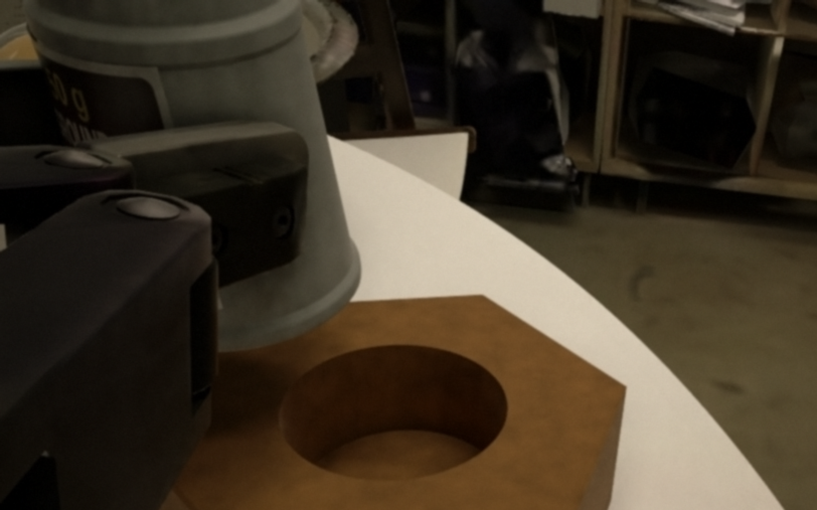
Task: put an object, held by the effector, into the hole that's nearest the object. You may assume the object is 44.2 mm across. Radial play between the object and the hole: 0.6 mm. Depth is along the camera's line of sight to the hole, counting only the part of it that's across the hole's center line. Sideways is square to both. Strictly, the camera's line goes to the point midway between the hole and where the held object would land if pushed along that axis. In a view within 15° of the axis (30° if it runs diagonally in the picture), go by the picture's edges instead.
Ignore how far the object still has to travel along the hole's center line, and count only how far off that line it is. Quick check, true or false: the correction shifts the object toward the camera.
True

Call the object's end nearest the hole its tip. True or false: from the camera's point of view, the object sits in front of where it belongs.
False

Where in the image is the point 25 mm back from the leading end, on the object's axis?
[212, 161]

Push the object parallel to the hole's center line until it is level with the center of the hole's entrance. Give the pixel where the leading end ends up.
[260, 380]

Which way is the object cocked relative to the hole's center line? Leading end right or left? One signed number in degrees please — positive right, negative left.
2

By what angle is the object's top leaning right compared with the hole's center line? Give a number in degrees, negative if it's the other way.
-2

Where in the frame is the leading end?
[242, 282]

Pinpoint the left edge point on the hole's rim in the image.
[278, 419]

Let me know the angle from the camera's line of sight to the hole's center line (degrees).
52

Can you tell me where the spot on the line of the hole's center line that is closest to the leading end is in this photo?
[390, 308]

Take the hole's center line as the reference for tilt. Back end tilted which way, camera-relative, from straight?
Toward the camera.

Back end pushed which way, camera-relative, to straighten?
Away from the camera.

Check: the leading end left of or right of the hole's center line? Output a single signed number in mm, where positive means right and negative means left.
-25.9

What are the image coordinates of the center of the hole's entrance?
[397, 405]

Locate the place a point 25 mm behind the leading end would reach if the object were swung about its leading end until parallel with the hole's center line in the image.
[218, 156]

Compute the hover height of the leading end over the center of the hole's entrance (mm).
23.6

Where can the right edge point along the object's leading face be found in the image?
[361, 270]
